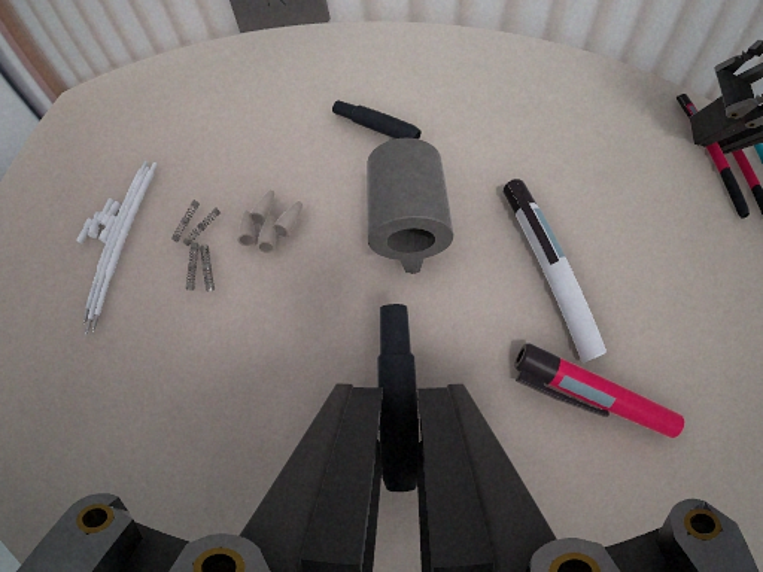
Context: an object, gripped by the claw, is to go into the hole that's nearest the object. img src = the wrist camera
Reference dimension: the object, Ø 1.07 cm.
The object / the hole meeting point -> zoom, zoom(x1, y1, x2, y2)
zoom(230, 70, 560, 400)
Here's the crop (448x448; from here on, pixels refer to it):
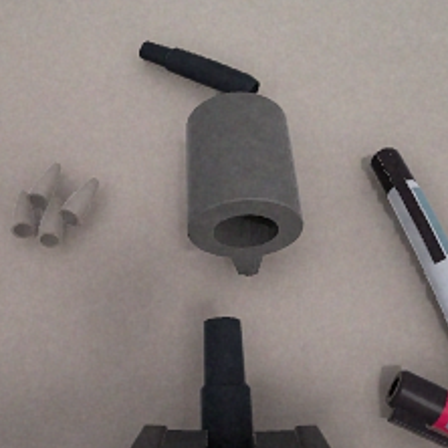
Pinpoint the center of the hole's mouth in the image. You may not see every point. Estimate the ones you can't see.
[245, 232]
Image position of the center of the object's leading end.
[222, 322]
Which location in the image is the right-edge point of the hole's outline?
[278, 230]
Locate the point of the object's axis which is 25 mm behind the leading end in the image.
[227, 443]
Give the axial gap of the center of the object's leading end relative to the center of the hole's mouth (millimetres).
24.5 mm
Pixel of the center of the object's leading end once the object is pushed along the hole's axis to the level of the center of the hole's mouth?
[217, 220]
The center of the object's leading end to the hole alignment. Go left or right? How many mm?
Right, 6.4 mm
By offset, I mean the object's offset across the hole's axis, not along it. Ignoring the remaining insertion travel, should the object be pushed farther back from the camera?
Yes.
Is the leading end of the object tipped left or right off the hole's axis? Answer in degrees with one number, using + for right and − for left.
0
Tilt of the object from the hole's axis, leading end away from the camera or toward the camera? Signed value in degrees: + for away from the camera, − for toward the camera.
-3
